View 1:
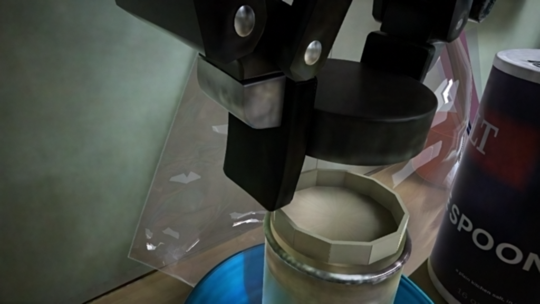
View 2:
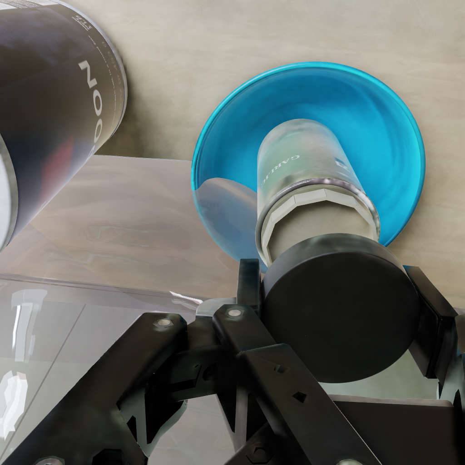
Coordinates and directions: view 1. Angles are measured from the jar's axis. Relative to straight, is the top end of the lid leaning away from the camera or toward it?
It leans 2.7 degrees toward the camera.
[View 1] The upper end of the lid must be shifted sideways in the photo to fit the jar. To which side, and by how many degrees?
Left, 3.2°
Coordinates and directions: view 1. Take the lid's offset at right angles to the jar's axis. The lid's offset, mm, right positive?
-3.8 mm
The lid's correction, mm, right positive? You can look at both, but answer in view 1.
3.8 mm
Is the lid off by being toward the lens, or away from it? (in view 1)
Away from the lens, 1.0 mm.
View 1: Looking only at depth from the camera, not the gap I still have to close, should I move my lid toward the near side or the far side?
Toward the near side.
